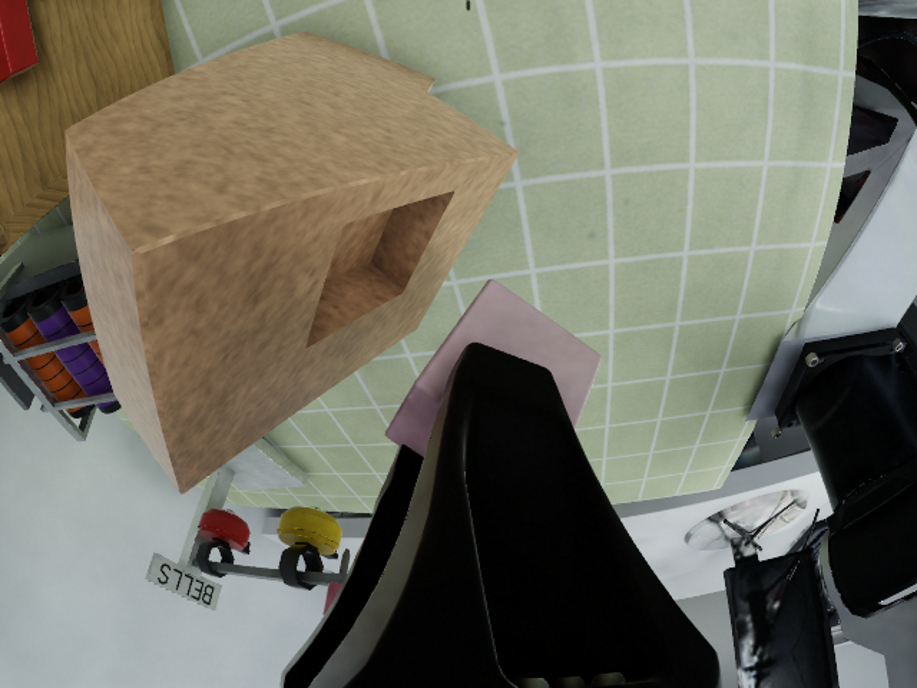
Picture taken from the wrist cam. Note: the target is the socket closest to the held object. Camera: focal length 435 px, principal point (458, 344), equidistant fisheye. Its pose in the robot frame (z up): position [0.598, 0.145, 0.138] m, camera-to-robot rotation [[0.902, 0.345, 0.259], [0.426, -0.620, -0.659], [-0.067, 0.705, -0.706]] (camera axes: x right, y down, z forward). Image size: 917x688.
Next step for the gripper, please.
Tilt the held object's tail end 8° toward the bottom of the picture and 8° to the near side, pivoting on its leading end. Turn it 13° clockwise, as seen from its tail end. Shift the held object 7.9 mm toward the top of the picture and 5.2 mm to the near side. Then slide it straight in.
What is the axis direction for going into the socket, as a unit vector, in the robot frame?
[-0.86, 0.00, -0.52]
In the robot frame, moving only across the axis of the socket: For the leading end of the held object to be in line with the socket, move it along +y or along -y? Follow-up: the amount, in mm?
+y, 9.3 mm
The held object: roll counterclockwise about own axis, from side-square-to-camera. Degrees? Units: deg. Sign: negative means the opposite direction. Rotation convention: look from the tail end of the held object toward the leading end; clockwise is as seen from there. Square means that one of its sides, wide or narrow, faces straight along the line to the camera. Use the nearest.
-32
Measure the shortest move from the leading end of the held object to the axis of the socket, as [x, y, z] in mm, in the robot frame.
[0.8, 9.3, -1.4]
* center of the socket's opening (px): (380, 266)
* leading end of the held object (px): (434, 359)
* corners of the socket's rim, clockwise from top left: (343, 224), (455, 190), (403, 293), (305, 349)
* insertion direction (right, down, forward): [-0.74, -0.66, 0.14]
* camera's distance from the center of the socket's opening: 10.8 cm
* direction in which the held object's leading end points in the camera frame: [-0.82, -0.57, 0.00]
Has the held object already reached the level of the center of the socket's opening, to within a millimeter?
no
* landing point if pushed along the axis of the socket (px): (364, 295)
